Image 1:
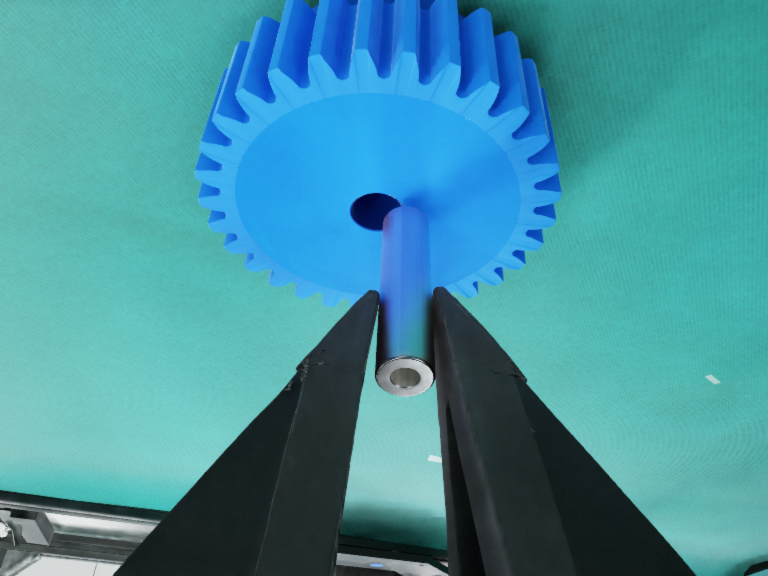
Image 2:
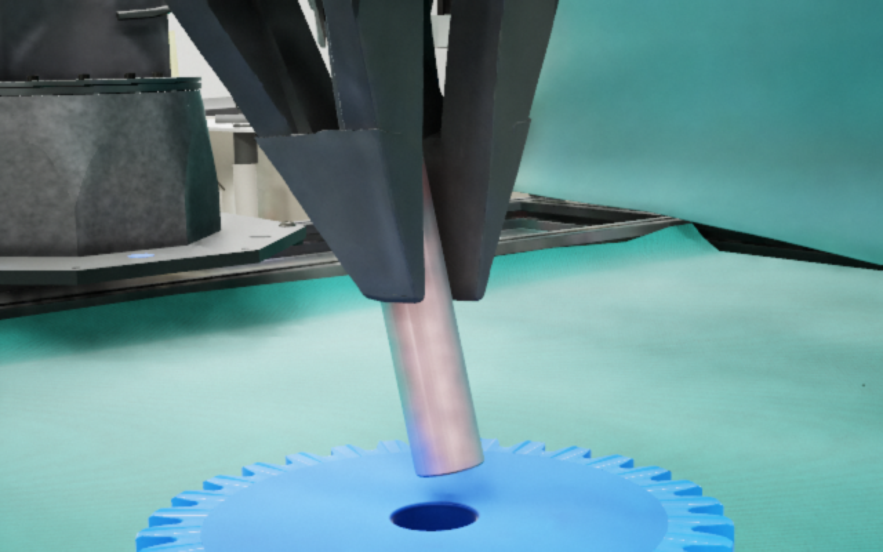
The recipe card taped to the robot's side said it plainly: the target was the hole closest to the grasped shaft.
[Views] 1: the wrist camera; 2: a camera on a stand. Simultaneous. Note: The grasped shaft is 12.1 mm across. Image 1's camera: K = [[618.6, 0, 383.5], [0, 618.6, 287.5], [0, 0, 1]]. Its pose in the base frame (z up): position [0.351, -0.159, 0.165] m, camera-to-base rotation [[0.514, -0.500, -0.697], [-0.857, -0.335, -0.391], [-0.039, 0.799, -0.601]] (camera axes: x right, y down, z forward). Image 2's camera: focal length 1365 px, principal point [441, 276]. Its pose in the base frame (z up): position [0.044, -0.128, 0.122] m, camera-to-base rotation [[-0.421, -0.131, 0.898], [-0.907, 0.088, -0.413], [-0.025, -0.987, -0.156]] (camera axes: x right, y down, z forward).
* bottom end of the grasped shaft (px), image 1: [405, 224]
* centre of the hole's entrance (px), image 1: [377, 213]
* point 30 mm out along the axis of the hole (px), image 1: [371, 302]
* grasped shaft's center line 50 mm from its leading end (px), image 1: [405, 365]
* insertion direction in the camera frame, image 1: [0.04, -0.80, 0.60]
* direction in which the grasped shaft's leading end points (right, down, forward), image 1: [0.03, -0.65, 0.76]
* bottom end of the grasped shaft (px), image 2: [450, 468]
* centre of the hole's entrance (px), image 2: [434, 515]
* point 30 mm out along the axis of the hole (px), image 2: [429, 338]
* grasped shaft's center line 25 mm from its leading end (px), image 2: [421, 325]
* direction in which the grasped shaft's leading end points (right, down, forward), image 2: [0.20, 0.98, 0.03]
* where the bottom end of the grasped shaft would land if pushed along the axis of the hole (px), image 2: [451, 500]
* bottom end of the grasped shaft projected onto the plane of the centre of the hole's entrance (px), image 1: [406, 209]
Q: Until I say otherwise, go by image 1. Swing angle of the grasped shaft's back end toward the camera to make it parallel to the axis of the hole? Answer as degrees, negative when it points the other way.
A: -12
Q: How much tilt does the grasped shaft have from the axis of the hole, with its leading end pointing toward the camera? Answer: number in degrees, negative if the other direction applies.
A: -12
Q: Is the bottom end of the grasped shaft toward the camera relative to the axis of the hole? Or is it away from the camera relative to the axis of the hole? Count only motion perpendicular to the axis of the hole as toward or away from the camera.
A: toward
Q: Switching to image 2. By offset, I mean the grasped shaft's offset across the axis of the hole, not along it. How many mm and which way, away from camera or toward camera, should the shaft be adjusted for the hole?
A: 8 mm toward the camera.
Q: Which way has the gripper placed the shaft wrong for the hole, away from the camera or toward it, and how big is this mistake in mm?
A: Away from the camera, 8 mm.
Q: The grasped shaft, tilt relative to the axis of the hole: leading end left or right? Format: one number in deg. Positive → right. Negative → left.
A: 10
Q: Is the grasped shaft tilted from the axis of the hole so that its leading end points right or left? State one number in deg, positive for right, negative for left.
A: 10
